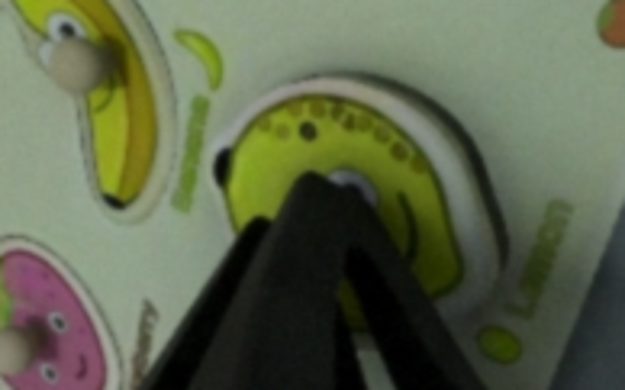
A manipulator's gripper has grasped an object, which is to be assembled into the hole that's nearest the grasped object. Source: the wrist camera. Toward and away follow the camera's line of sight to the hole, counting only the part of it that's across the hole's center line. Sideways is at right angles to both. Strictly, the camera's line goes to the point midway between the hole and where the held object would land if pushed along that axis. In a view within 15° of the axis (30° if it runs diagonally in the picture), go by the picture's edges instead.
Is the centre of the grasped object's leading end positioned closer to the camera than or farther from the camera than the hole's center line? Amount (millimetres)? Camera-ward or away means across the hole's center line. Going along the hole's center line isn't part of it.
0 mm
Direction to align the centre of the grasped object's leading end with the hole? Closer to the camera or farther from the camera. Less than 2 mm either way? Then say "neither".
neither
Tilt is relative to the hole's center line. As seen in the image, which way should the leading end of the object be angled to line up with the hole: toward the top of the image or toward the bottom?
top
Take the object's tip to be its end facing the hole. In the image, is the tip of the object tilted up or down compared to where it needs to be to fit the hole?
down
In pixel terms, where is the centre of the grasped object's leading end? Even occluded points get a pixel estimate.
(346, 210)
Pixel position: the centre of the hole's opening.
(356, 201)
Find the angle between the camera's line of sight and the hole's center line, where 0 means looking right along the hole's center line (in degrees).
32°
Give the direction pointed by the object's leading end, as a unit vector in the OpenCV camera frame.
[0.42, -0.14, 0.90]
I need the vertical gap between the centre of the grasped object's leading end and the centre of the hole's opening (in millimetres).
4 mm
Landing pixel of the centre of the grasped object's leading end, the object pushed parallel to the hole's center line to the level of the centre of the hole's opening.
(356, 201)
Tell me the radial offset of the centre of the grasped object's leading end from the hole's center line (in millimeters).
0 mm
